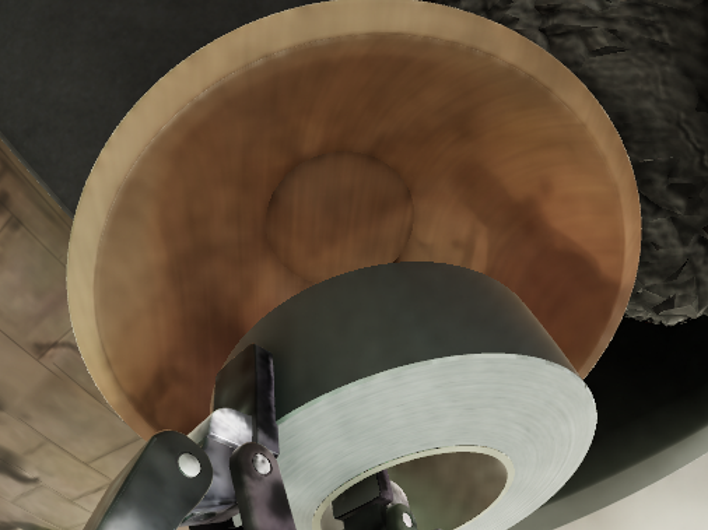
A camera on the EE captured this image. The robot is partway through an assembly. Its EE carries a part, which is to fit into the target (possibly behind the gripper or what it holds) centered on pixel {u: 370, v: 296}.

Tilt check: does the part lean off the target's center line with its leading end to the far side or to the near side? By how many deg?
far side, 1°

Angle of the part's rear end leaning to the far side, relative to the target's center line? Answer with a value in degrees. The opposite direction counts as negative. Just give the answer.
-1

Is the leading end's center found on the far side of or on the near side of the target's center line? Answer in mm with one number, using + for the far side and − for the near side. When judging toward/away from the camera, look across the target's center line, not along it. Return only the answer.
5.6

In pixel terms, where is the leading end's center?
x=387, y=415

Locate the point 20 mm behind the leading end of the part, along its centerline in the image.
x=398, y=451

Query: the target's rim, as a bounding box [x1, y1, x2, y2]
[144, 66, 561, 431]

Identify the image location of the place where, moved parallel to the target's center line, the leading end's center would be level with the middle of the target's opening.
x=355, y=309

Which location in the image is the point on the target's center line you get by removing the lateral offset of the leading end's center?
x=408, y=401
